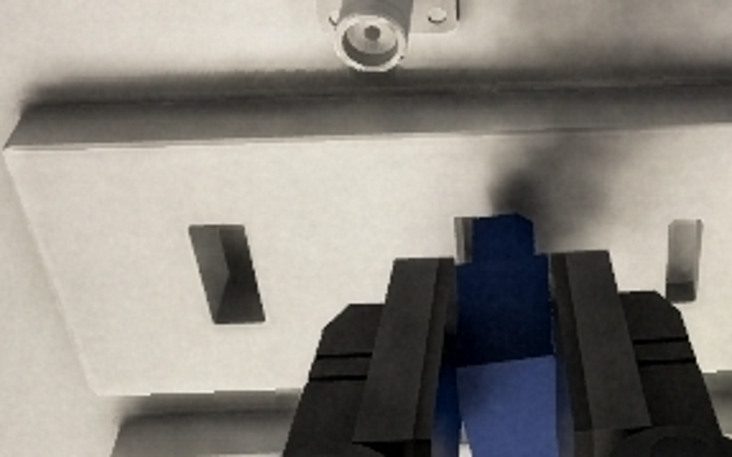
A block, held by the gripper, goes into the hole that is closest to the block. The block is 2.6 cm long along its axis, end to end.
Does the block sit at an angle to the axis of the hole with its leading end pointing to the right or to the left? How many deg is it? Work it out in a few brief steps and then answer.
Leading end at (511, 258)
20 mm back along its center line: (513, 377)
If it were straight, that would be at (511, 378)
The difference has a component of 2.4 px to the right
At about 8.22 px/mm, that's 2.4 / 8.22 = 0.3 mm
Its tail end leans asin(0.3 / 20) = 1° that way, so its leading end points to the left
=> Left, 1°

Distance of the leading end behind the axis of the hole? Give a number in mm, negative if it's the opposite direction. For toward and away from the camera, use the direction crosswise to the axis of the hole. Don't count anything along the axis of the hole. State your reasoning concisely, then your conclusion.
Leading end at (511, 258), hole at (493, 265)
Gap along the axis ≈ 3.4 mm
Pushed straight in, it lands at (511, 240)
Its miss has a component of 24.4 px toward the viewer
Scale that way ≈ 5.13 px/mm
Offset = 24.4 / 5.13 = 4.8 mm
=> -4.8

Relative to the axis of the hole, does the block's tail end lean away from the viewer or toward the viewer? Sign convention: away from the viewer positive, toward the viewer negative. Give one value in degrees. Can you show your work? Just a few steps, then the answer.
If it were straight, the block would be seen about 45° from end-on
It's seen about 45° from end-on
Its tail end leans 45 - 45 = 0°
=> 0

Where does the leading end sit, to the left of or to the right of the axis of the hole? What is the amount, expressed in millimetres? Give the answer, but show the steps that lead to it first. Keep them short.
Leading end at (511, 258), hole at (493, 265)
Gap along the axis ≈ 3.4 mm
Pushed straight in, it lands at (511, 240)
Its miss has a component of 17.6 px to the right
Scale that way ≈ 7.13 px/mm
Offset = 17.6 / 7.13 = 2.5 mm
=> Right, 2.5 mm

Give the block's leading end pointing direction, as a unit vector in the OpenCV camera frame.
[-0.06, -0.56, 0.83]

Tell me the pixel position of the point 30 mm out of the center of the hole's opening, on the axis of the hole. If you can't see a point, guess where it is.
(490, 449)
